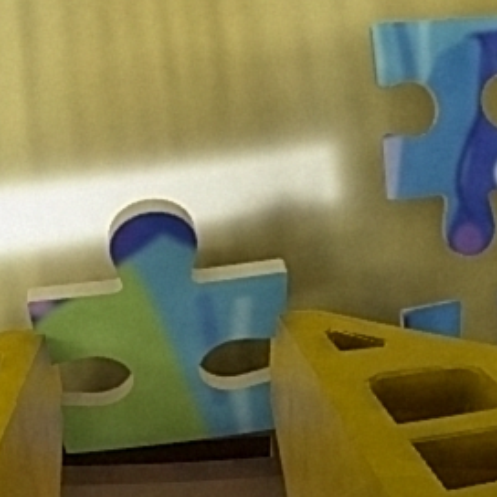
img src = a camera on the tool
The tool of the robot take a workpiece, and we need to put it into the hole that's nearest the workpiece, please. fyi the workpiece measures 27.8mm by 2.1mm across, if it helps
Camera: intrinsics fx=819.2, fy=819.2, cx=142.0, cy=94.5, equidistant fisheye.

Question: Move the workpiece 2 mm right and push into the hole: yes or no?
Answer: No. That move goes the wrong way. Swing the workpiece's back end 6 deg away from the camera, pivoting on its leading end. Twist it 6 deg clockwise, as seen from its back end. Move the workpiece 2 mm left. Then guide it straight in.
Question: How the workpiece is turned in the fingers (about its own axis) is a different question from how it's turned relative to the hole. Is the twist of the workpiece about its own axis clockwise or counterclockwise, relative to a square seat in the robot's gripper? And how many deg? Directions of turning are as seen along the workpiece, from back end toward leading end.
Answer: Counterclockwise, 3 deg
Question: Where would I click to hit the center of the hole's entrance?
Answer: (161, 452)
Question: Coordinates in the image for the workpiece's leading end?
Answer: (172, 436)
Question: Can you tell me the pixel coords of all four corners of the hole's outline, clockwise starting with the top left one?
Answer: (53, 445), (270, 435), (273, 456), (50, 466)
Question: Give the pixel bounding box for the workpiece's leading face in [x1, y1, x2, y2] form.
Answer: [66, 415, 278, 453]
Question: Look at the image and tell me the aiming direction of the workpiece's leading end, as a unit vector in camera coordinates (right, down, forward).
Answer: [0.08, 0.85, 0.52]
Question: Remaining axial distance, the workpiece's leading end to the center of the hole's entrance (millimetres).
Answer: 3 mm
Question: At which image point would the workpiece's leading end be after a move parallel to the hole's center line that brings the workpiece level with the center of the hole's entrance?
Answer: (173, 451)
